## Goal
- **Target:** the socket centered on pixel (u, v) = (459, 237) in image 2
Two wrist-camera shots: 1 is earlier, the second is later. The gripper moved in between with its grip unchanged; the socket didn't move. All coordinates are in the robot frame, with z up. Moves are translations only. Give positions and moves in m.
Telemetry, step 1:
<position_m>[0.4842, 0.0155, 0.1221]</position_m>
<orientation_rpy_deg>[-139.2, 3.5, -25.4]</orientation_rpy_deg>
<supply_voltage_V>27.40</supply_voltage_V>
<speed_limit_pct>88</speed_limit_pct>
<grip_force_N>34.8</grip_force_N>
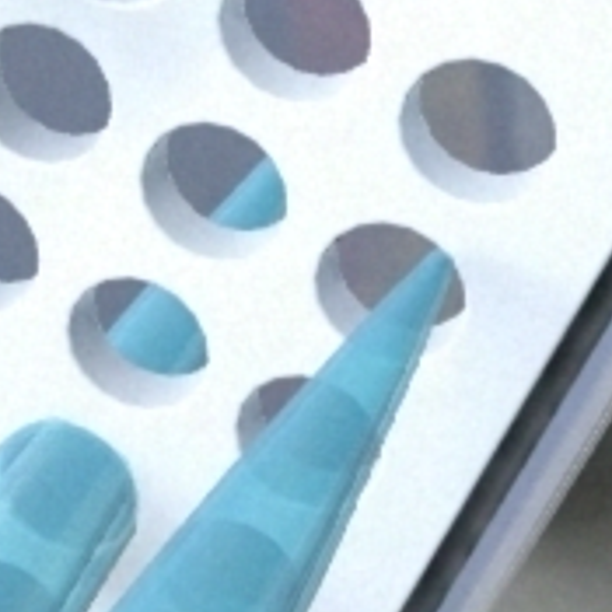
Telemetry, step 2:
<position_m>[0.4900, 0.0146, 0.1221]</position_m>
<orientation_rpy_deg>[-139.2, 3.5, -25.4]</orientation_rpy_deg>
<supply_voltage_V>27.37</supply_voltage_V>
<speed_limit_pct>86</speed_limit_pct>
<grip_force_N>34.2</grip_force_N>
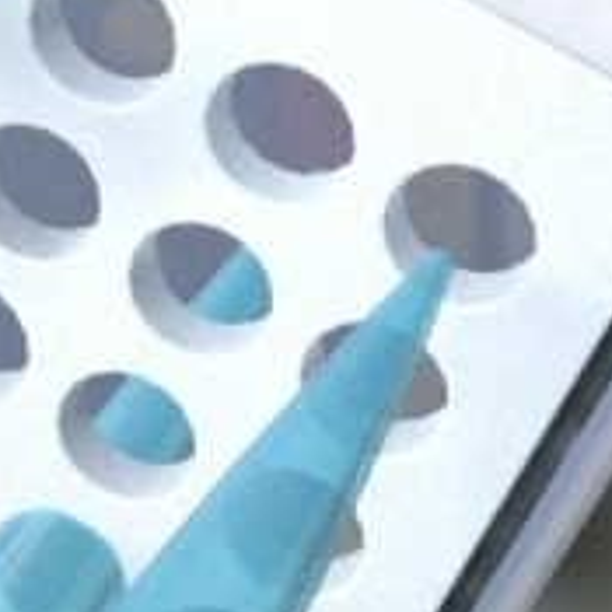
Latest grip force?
34.2 N
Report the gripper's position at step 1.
[0.4842, 0.0155, 0.1221]
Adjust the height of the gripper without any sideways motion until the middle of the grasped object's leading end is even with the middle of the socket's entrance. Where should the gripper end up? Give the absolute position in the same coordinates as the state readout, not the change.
[0.4900, 0.0146, 0.1197]
